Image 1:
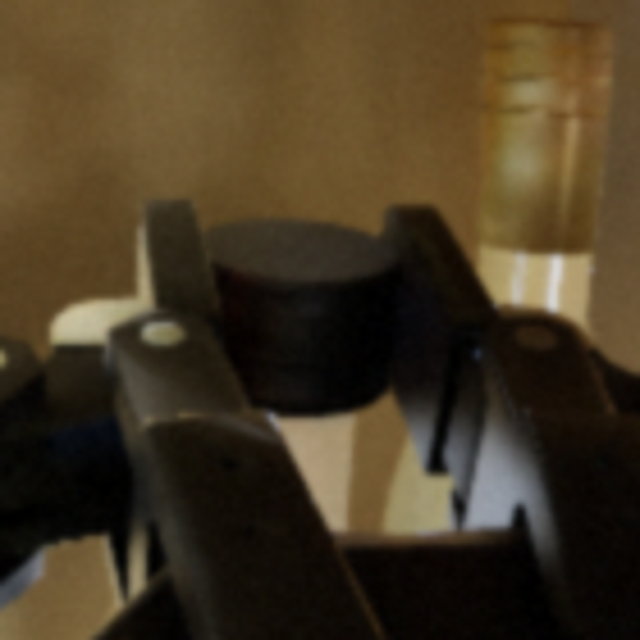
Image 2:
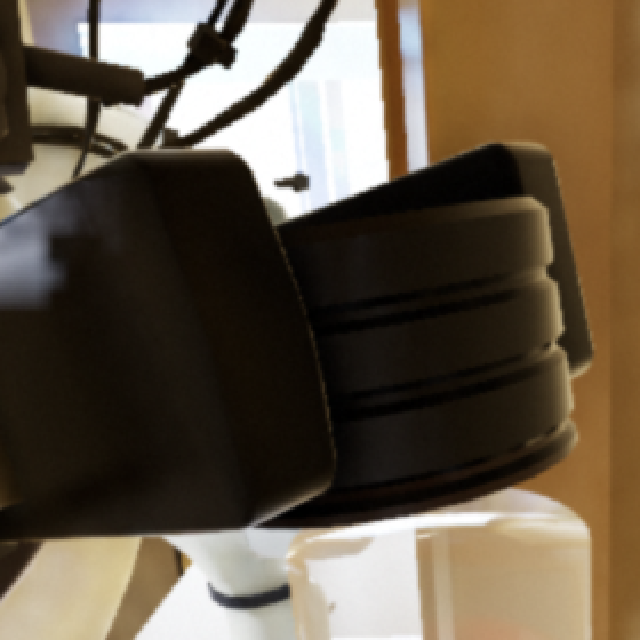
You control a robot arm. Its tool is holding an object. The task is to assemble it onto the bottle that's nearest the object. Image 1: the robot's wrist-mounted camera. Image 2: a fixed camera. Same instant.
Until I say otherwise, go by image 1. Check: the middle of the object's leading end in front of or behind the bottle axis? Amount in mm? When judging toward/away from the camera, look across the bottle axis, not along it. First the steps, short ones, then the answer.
Image 1: lower end at x=285, y=373, bottle at x=268, y=412
Image 2: lower end at x=394, y=464, bottle at x=439, y=538
Let g be the gap along the axis, d the offset away from image 1's camera, and s the offset to the right in image 1
s ≈ 2.2 mm
In image 1 it looks 5.7 mm out along the axis: 0.95 g + 0.3 d = 5.7
In image 2 it looks -3.2 mm across the axis (right is positive): 0.67 d - 0.74 s = -3.2
Solving: g = 6.7 mm, d = -2.3 mm
Answer: In front, 2.3 mm
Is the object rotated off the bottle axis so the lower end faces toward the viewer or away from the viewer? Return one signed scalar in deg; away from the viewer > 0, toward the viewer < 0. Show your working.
If it were straight, the object would be seen about 74° from end-on
It's seen about 67° from end-on
Its tail end leans 74 - 67 = 7° toward the viewer, so its lower end points away from the viewer
Answer: 7
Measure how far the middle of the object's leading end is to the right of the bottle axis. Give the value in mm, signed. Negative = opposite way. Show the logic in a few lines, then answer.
Lower end at x=285, y=373, bottle at x=268, y=412
Gap along the axis ≈ 6.7 mm
Pushed straight on, it lands at x=283, y=418
Its miss has a component of 15.0 px to the right
Scale that way ≈ 6.95 px/mm
Offset = 15.0 / 6.95 = 2.2 mm
Answer: 2.2
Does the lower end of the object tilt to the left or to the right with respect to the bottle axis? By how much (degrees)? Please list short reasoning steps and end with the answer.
Lower end at x=285, y=373
10 mm back along its center line: x=291, y=308
If it were straight, that would be at x=289, y=305
The difference has a component of 1.6 px to the right
At about 7.18 px/mm, that's 1.6 / 7.18 = 0.2 mm
Its tail end leans asin(0.2 / 10) = 1° that way, so its lower end points to the left
Answer: Left, 1°
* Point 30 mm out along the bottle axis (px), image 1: x=278, y=208
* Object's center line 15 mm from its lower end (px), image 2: x=359, y=278
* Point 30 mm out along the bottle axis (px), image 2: x=415, y=159
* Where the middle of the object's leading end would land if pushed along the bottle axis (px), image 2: x=400, y=539
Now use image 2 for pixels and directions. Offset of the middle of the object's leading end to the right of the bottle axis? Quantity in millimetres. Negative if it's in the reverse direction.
-3.2
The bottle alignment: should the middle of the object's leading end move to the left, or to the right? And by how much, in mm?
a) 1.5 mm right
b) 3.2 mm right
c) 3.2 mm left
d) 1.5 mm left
b
